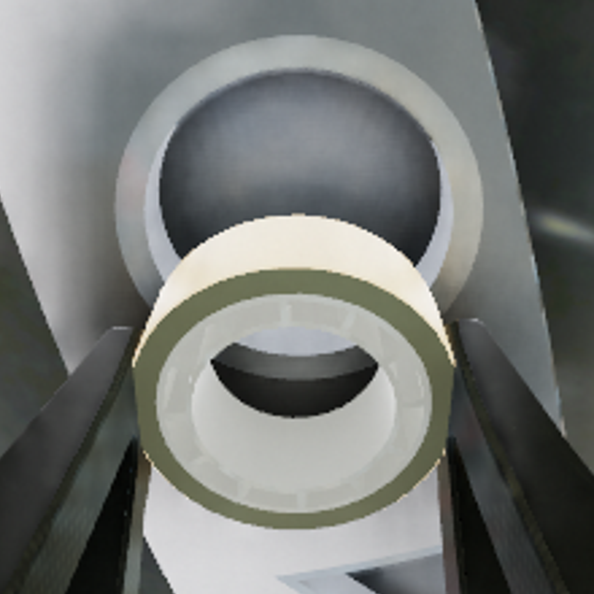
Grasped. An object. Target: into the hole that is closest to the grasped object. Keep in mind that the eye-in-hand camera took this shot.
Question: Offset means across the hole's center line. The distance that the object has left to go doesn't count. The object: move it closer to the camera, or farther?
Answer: Closer
